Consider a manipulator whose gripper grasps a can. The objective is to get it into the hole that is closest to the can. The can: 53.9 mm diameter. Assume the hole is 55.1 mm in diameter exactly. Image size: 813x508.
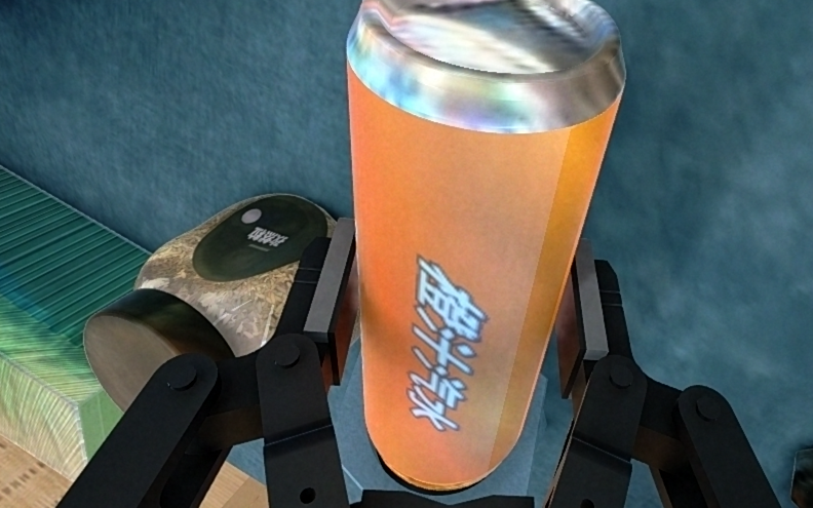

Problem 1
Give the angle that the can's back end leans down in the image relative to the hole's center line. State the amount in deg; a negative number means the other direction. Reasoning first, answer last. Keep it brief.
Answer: Leading end at [444, 415]
50 mm back along its center line: [455, 330]
If it were straight, that would be at [447, 383]
The difference has a component of 55.1 px up in the image
At about 3.53 px/mm, that's 55.1 / 3.53 = 15.6 mm
Its back end leans asin(15.6 / 50) = 18° that way, so its leading end points down in the image
So: -18

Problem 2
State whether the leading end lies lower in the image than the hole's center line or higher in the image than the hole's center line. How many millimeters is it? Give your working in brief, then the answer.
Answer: Leading end at [444, 415], hole at [442, 411]
Gap along the axis ≈ 13.5 mm
Pushed straight in, it lands at [444, 422]
Its miss has a component of 10.7 px down in the image
Scale that way ≈ 2.88 px/mm
Offset = 10.7 / 2.88 = 3.7 mm
So: Lower, 3.7 mm

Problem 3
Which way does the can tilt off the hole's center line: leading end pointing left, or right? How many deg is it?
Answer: Left, 2 degrees
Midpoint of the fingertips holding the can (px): [463, 258]
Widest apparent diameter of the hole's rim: 159 px
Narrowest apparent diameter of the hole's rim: 148 px
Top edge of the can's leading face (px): [447, 353]
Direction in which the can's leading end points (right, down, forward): [-0.14, 0.76, 0.64]
